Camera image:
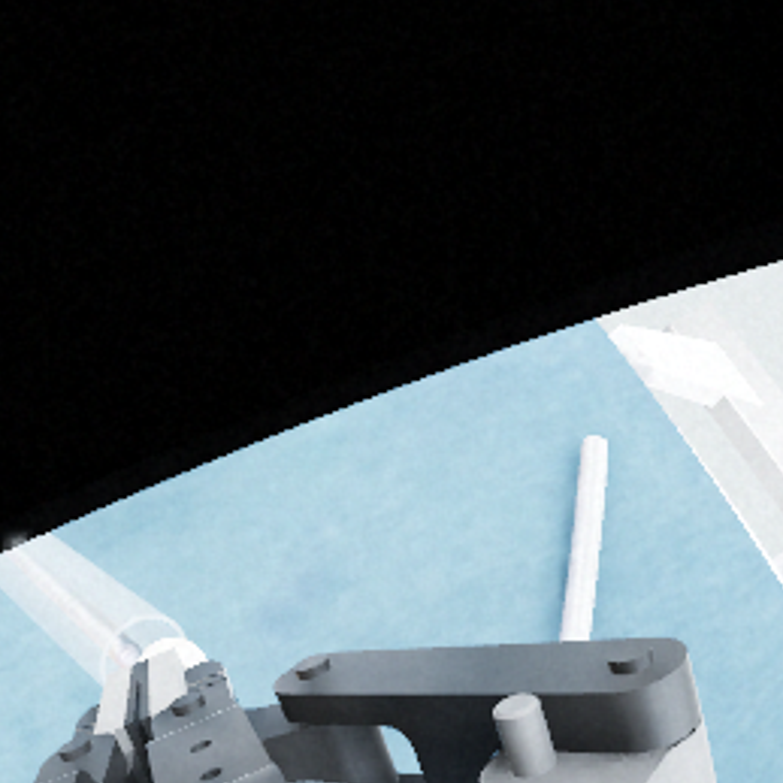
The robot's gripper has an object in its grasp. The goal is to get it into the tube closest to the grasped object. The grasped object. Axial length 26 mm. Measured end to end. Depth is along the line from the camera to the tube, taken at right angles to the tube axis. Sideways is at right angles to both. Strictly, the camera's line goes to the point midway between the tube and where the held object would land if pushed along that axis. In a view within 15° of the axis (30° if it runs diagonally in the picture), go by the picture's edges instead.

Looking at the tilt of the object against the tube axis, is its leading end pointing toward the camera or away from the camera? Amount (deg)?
away, 23 degrees
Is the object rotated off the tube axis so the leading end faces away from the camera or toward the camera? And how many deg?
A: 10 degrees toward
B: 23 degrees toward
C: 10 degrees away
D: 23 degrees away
D
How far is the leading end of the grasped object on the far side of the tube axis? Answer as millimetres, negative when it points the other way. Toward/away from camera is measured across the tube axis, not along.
3.1
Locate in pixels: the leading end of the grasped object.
(172, 671)
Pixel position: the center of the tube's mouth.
(145, 661)
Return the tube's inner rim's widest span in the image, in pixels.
86 px
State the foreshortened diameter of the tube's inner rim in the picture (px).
71 px
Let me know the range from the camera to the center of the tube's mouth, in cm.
21.4 cm
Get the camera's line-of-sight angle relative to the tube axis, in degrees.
34 degrees
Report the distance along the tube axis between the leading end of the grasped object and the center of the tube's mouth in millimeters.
5.8 mm
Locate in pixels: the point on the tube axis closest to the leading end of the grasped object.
(157, 670)
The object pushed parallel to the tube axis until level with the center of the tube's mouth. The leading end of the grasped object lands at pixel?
(160, 661)
